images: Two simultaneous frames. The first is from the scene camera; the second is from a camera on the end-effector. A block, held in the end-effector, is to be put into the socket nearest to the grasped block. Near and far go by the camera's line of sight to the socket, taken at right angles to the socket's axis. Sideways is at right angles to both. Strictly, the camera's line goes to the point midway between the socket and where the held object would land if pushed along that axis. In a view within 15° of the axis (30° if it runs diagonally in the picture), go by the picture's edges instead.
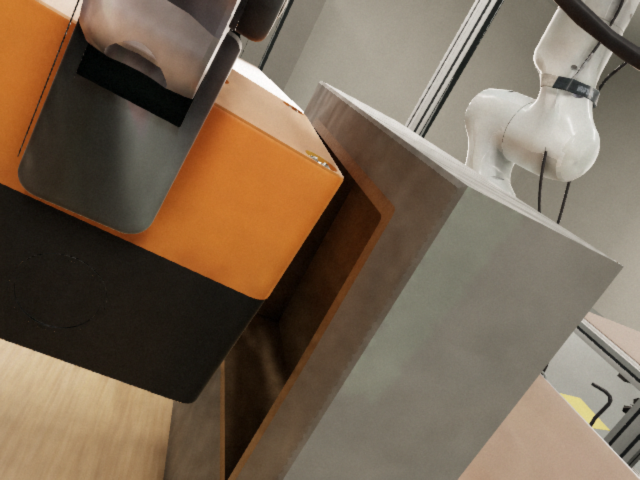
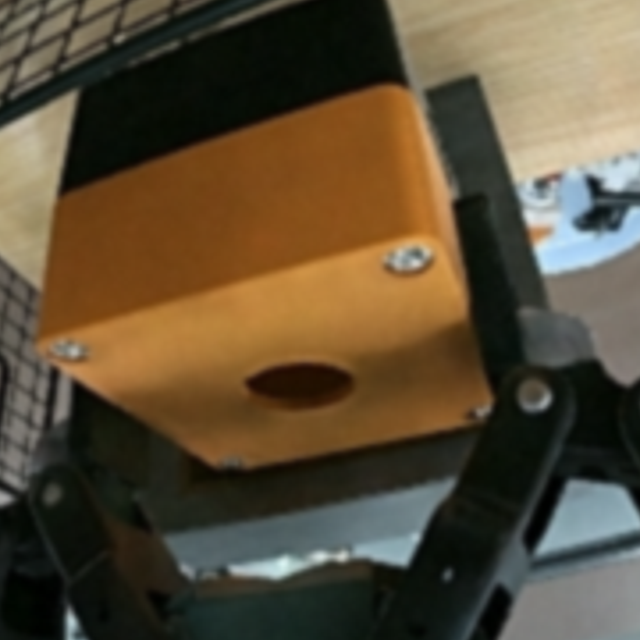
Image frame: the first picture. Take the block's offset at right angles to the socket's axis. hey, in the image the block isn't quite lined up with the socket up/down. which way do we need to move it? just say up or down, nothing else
down

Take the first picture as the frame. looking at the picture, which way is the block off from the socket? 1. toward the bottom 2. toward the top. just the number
2

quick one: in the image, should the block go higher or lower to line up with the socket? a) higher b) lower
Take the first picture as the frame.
b

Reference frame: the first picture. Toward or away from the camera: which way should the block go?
Toward the camera

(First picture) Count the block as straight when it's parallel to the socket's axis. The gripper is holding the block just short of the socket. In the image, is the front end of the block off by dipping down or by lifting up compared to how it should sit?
down

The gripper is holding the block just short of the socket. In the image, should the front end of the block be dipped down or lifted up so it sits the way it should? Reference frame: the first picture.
up

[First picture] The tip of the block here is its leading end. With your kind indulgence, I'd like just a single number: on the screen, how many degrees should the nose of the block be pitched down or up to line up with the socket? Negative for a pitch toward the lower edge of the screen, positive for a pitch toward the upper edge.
+5°
